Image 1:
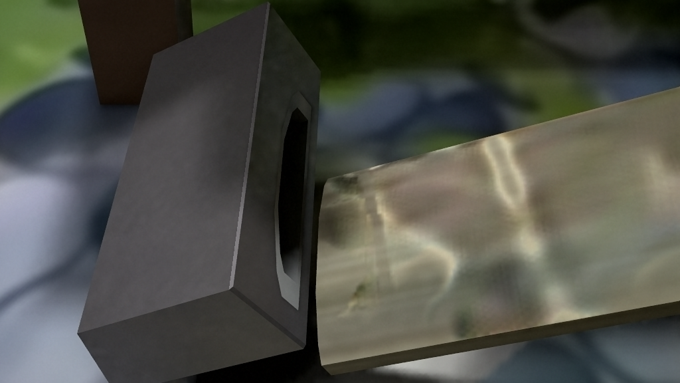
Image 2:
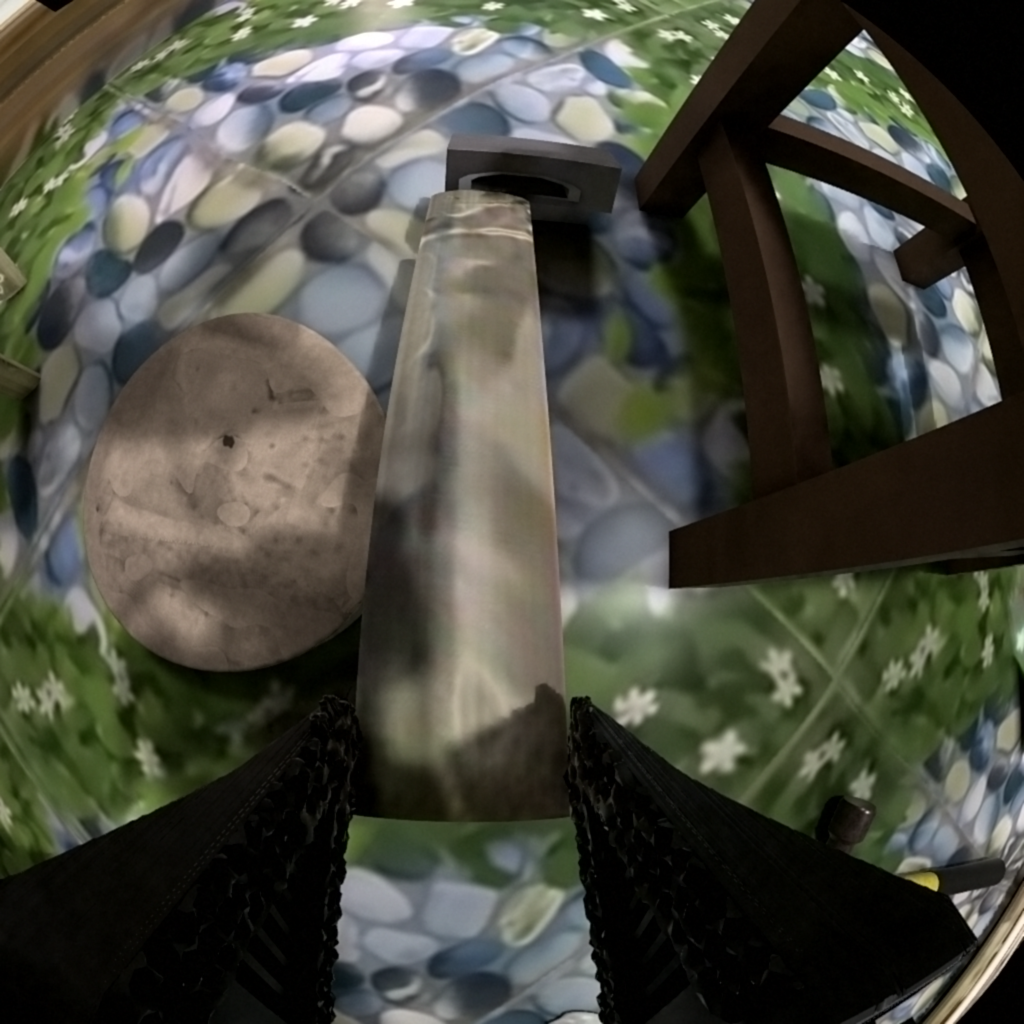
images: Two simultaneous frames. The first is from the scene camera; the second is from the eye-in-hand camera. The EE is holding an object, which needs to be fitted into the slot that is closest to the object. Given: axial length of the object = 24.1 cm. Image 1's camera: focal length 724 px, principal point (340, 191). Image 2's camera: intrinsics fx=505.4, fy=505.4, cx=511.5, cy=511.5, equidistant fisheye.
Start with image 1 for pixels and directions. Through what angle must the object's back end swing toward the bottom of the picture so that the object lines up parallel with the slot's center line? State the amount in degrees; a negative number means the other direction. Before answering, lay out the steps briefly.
Leading end at (325, 264)
50 mm back along its center line: (566, 210)
If it were straight, that would be at (560, 196)
The difference has a component of 15.9 px toward the bottom of the picture
At about 5.36 px/mm, that's 15.9 / 5.36 = 3.0 mm
Its back end leans asin(3.0 / 50) = 3° that way, so its leading end points toward the top of the picture
=> -3
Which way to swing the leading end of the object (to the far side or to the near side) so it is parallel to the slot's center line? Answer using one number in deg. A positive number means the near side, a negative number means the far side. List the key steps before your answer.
If it were straight, the object would be seen about 64° from end-on
It's seen about 69° from end-on
Its back end leans 69 - 64 = 5° to the far side, so its leading end points to the near side
=> -5
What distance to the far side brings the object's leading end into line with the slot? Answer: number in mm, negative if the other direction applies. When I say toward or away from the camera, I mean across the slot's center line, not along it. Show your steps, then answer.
Image 1: leading end at (325, 264), slot at (292, 183)
Image 2: leading end at (480, 198), slot at (520, 184)
Let g be the gap along the axis, d the offset away from image 1's camera, and s the offset downward in image 1
s ≈ 18.9 mm
In image 1 it looks 1.1 mm out along the axis: 0.9 g + 0.44 d - 0.03 s = 1.1
In image 2 it looks 4.4 mm out along the axis: 0.31 g + 0.85 d + 0.43 s = 4.4
Solving: g = 4.9 mm, d = -6.2 mm
=> 6.2
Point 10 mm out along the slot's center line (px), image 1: (331, 169)
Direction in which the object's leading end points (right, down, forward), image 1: [-0.92, 0.24, 0.32]
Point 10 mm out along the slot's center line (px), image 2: (521, 190)
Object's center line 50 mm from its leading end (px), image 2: (476, 249)
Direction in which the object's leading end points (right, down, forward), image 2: [-0.02, -0.87, 0.49]
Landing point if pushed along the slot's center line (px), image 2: (480, 195)
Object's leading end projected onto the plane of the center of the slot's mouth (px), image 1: (305, 269)
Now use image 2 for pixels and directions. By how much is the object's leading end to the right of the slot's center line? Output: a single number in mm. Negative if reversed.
-19.2
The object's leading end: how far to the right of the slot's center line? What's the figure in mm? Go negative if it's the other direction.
-19.2
